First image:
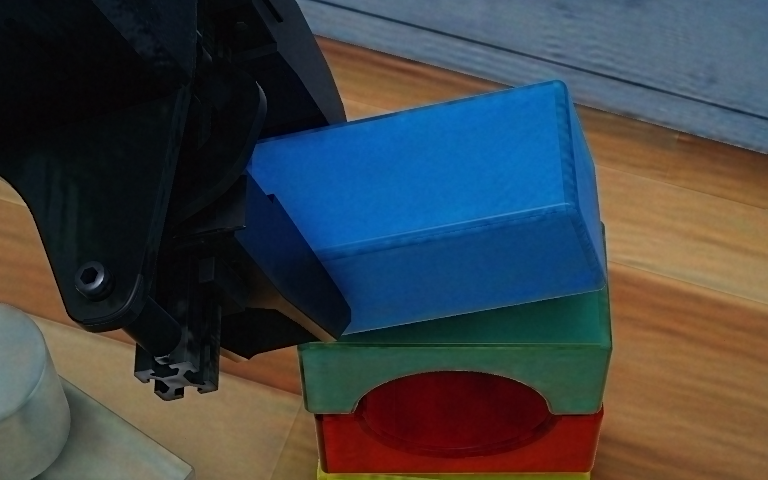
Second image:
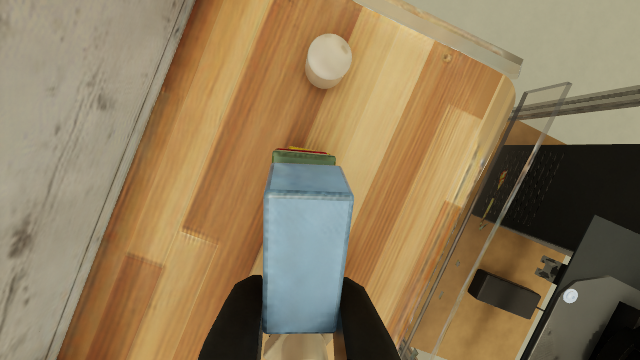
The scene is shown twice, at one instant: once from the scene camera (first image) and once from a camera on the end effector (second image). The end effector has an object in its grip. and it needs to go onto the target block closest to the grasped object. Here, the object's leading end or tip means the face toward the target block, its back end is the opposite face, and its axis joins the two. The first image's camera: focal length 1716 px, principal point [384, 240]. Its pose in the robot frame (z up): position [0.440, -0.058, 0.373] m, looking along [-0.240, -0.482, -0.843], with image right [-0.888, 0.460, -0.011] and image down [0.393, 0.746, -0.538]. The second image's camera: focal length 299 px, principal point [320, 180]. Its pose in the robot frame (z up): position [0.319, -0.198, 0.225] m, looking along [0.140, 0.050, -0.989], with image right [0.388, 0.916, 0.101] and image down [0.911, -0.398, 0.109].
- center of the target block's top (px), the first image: [454, 280]
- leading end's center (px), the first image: [445, 254]
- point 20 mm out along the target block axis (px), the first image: [456, 224]
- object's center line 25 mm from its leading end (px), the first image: [408, 183]
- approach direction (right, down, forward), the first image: [0.01, 0.54, 0.84]
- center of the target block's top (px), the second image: [299, 217]
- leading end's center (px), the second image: [302, 228]
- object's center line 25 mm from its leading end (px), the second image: [303, 265]
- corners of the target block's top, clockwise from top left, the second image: [271, 151], [337, 156], [325, 280], [262, 278]
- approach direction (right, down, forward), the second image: [-0.10, -0.11, 0.99]
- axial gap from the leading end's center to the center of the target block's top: 10.9 mm
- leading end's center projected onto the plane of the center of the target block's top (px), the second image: [301, 221]
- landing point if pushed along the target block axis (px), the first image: [444, 284]

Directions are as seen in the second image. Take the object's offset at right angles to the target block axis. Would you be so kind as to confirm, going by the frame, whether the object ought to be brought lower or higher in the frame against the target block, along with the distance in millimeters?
Higher, 1.9 mm

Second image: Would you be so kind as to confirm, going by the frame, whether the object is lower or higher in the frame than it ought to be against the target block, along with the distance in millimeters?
Lower, 1.9 mm

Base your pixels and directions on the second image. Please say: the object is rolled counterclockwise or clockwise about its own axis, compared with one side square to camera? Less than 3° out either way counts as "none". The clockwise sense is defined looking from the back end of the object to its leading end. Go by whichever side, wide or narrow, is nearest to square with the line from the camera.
clockwise

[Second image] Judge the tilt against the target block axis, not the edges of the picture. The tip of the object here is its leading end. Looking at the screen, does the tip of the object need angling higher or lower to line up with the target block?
Lower

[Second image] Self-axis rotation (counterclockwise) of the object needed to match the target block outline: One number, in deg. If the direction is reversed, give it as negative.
-1.9

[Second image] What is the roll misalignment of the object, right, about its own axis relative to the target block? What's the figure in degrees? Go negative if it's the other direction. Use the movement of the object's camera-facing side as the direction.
-1.9
